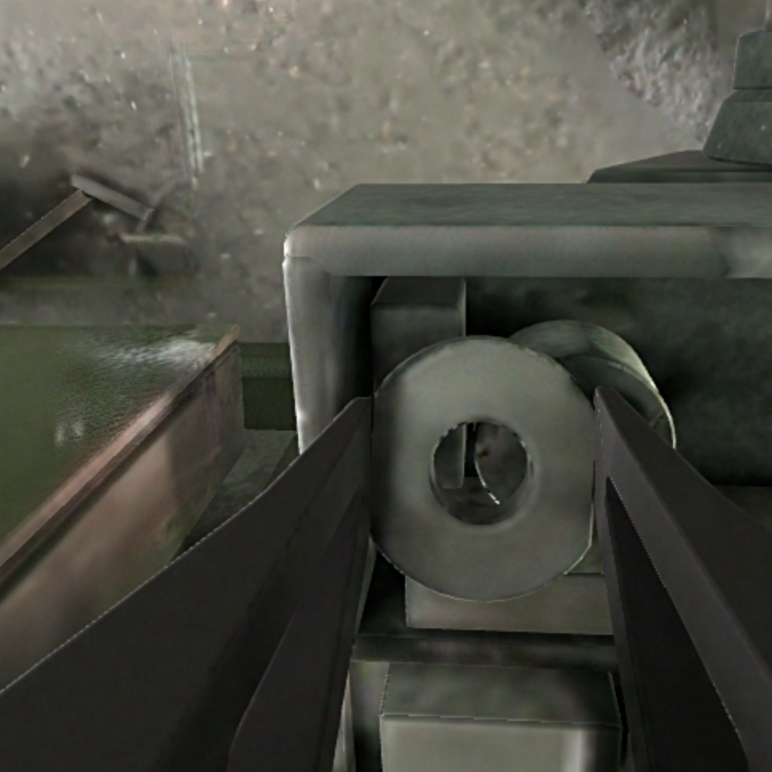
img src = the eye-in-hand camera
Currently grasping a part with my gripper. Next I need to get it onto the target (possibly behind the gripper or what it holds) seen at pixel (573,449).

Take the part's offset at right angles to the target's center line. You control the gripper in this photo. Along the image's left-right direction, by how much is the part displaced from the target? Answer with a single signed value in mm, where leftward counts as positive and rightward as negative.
+18 mm
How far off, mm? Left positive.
18 mm
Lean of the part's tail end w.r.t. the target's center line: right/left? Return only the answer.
right
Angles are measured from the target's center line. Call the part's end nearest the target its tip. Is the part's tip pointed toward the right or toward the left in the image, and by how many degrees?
Toward the left, 2°
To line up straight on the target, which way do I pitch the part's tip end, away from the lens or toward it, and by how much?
Toward the lens, 15°
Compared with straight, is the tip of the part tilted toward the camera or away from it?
The tip is tilted 15° away from the camera.
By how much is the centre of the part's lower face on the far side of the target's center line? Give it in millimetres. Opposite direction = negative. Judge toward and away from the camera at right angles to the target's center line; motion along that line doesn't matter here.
-6
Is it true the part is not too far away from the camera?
Yes
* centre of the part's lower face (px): (480, 459)
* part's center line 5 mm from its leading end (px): (480, 468)
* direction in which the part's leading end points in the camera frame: [0.06, -0.01, 1.00]
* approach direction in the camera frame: [0.06, -0.28, 0.96]
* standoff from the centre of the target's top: 9 mm
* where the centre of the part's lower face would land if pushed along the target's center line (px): (480, 432)
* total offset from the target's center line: 19 mm
